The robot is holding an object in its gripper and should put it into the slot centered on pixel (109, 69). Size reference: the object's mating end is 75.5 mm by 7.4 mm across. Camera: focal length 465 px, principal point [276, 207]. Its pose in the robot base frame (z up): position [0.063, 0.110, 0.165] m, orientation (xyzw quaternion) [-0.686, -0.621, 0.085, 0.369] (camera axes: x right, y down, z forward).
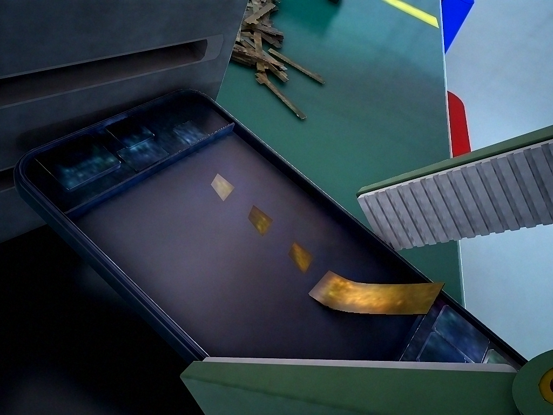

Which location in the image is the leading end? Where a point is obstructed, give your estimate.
[110, 122]

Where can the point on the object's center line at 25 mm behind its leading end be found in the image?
[164, 170]

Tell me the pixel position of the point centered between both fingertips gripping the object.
[292, 295]

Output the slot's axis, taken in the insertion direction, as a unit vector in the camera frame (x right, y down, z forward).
[-0.67, -0.69, 0.27]

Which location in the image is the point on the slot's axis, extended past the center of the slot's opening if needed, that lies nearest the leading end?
[116, 77]

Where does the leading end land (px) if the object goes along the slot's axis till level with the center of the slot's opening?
[104, 115]

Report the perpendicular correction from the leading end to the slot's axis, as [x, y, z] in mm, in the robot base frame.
[-0.1, 0.2, 18.0]

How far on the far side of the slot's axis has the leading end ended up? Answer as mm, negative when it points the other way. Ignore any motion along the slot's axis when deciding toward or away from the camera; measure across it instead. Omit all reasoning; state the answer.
14

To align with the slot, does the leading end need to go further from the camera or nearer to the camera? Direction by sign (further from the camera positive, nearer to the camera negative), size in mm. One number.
-14

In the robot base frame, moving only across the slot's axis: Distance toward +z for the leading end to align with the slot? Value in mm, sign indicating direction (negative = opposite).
18

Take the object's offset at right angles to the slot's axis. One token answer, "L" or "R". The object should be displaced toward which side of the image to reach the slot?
R

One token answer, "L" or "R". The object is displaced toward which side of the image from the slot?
L

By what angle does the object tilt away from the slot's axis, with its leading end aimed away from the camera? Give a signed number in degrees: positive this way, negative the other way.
-4

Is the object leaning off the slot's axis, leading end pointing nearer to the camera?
yes

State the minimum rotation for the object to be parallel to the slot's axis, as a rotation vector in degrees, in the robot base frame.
[0, 0, -7]

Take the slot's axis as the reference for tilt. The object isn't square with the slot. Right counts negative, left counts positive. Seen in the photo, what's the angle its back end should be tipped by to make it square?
6°

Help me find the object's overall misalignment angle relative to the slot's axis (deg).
7
